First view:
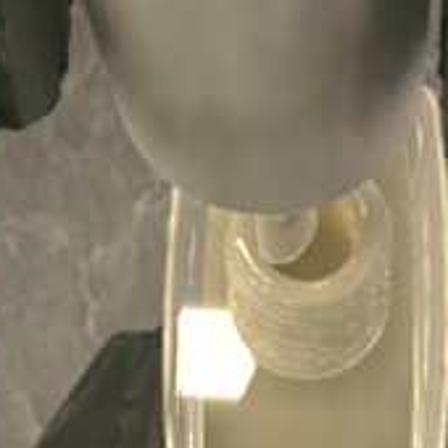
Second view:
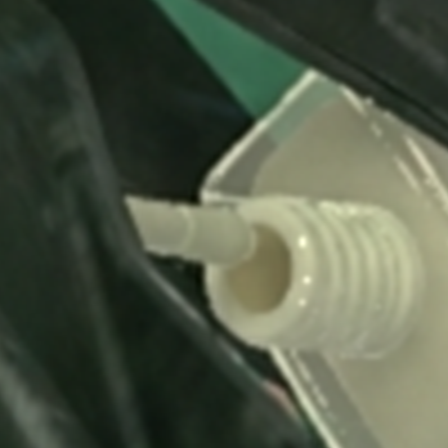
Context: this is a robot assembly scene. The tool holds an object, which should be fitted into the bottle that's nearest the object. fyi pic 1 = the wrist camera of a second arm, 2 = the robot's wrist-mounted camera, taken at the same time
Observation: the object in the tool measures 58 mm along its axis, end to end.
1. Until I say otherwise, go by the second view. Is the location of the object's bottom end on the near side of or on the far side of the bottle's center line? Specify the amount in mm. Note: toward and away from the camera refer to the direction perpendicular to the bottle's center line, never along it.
0 mm
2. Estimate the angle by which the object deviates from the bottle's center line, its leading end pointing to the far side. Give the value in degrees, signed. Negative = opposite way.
1
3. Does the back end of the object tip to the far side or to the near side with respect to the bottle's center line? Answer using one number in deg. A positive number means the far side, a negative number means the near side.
-1
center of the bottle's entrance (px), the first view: (307, 230)
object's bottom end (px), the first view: (289, 246)
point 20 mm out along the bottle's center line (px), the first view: (301, 117)
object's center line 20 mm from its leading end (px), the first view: (275, 125)
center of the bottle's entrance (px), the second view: (256, 268)
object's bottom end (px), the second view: (247, 241)
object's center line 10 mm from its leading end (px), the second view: (171, 229)
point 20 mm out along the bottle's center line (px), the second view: (96, 242)
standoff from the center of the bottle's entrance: 1 mm
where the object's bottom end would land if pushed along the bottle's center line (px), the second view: (257, 243)
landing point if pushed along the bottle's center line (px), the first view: (289, 252)
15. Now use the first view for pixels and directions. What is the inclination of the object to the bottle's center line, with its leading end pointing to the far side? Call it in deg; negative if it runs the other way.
-1
